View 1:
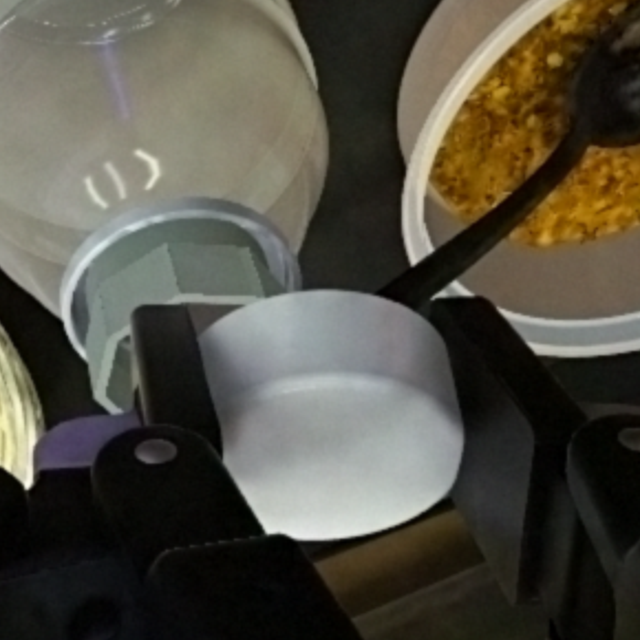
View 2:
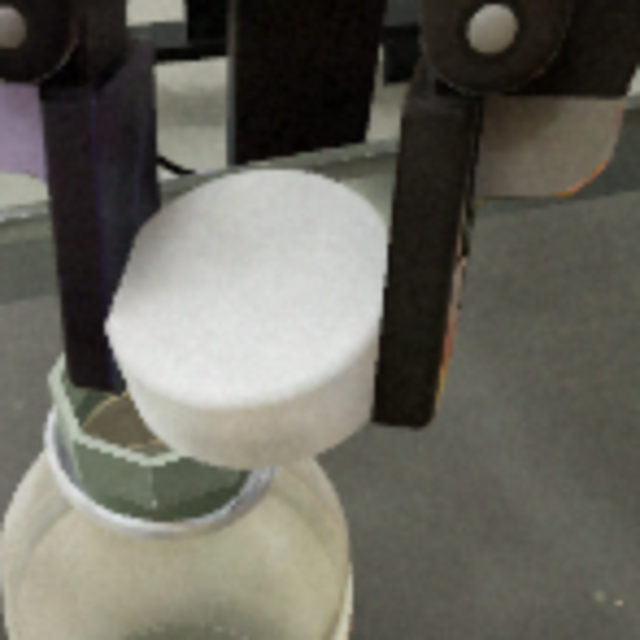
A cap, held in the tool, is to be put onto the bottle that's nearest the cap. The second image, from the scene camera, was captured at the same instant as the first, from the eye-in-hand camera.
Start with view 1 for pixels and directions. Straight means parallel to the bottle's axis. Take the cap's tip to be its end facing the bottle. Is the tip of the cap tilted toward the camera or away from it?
toward
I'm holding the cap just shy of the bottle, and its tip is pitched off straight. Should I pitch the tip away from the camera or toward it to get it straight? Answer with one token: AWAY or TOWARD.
AWAY
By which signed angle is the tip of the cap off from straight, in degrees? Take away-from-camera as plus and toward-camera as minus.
-3.3°
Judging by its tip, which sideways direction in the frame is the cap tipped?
Right
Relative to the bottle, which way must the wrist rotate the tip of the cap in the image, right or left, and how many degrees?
Left, 10.6 degrees
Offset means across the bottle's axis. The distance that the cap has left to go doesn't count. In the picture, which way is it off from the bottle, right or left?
right
